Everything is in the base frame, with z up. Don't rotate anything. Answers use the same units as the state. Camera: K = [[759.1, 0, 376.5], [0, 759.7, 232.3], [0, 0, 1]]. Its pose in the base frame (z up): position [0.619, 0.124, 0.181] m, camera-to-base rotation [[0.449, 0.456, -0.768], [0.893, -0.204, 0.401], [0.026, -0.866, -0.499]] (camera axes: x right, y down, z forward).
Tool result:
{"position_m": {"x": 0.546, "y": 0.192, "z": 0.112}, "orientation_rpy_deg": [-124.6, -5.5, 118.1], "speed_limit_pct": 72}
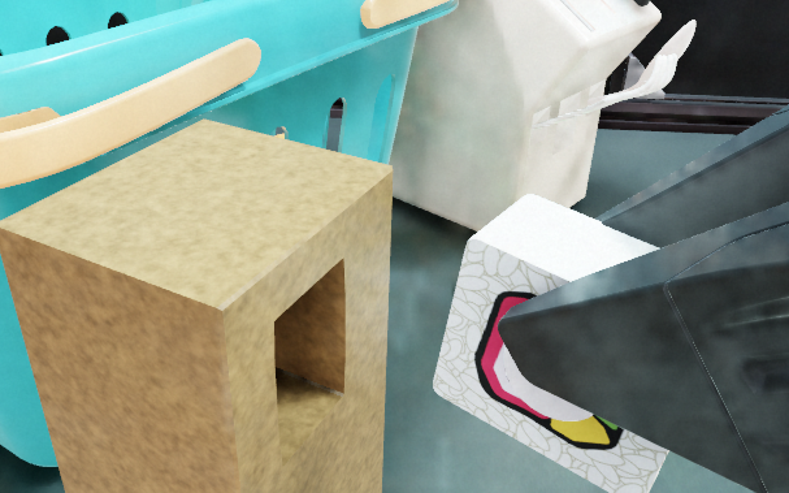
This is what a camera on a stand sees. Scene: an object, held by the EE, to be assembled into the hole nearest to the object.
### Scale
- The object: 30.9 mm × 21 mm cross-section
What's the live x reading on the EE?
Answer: 0.546 m

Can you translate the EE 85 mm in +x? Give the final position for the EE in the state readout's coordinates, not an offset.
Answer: {"x": 0.631, "y": 0.192, "z": 0.112}
